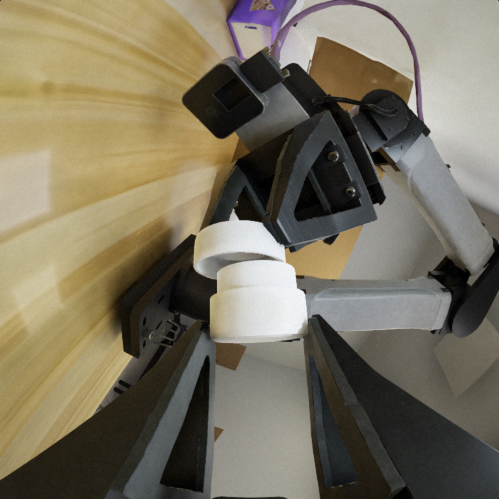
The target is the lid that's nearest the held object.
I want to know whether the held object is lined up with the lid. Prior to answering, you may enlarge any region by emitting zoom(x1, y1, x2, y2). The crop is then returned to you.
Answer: zoom(130, 190, 320, 380)
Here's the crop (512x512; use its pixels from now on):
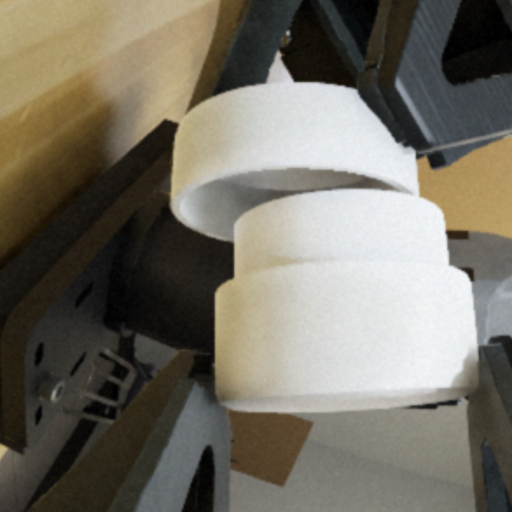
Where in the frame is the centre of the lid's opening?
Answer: [295, 213]
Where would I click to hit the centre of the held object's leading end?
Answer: [339, 228]
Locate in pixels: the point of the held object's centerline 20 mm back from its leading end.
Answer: [347, 373]
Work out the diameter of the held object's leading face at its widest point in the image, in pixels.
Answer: 210 px
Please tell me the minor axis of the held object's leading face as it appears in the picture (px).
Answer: 67 px
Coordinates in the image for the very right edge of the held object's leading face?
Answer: [442, 223]
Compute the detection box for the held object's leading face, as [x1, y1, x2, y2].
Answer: [234, 189, 443, 257]
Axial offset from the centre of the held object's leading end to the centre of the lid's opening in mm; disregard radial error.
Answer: 2 mm
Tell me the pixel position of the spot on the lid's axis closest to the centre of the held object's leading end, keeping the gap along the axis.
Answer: [295, 224]
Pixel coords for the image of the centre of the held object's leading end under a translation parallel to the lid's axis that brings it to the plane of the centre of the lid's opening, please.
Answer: [338, 218]
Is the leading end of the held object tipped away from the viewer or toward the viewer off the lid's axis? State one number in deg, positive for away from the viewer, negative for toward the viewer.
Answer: 0.7
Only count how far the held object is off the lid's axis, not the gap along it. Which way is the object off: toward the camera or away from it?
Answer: Away from the camera, 3 mm.
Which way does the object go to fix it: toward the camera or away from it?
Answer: Toward the camera, 3 mm.
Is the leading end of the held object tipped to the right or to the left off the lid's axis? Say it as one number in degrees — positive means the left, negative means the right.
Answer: 1.1
